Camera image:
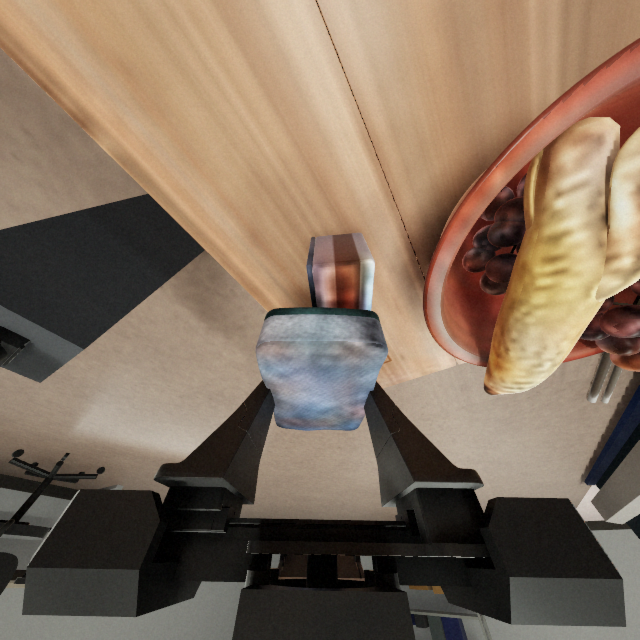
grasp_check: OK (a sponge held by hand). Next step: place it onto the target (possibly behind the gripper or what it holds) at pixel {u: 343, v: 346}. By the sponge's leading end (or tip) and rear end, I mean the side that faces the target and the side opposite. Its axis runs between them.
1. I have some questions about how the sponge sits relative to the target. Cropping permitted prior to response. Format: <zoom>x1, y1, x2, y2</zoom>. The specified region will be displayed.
<zoom>220, 220, 460, 460</zoom>
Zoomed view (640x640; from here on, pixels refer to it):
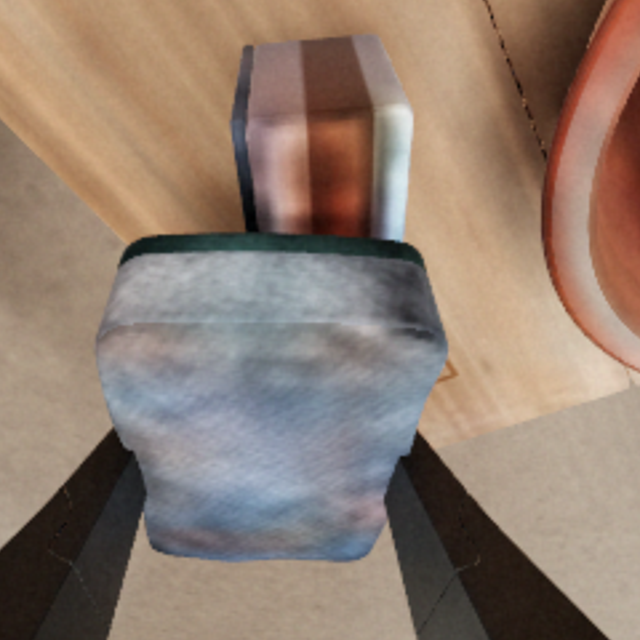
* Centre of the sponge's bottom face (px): [267, 383]
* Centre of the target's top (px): [329, 337]
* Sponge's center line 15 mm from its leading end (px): [266, 432]
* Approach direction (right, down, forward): [0.02, -0.63, 0.78]
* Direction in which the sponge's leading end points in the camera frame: [0.01, -0.67, 0.74]
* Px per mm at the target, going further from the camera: 2.4
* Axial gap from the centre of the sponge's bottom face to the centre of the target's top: 1.46 cm
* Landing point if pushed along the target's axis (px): [268, 344]
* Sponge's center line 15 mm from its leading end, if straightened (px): [265, 430]
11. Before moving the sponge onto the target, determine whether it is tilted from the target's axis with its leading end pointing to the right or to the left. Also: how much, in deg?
0°
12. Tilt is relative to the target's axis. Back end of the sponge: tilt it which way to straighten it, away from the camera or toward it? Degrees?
Toward the camera, 3°
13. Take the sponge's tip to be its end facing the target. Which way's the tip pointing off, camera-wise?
Toward the camera.
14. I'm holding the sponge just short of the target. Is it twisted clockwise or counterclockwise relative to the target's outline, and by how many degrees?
Clockwise, 7 degrees.
